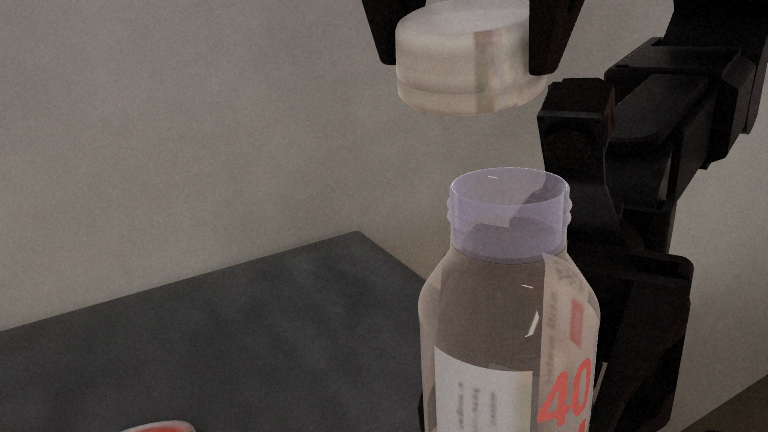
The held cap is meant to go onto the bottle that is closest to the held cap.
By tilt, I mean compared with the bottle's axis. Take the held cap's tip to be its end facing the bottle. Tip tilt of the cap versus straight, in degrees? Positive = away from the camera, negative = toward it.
+13°
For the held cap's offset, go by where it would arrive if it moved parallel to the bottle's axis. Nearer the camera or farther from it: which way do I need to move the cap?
Nearer the camera.
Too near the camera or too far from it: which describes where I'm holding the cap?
Too far from it.
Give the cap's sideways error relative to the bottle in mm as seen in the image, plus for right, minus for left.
-11 mm
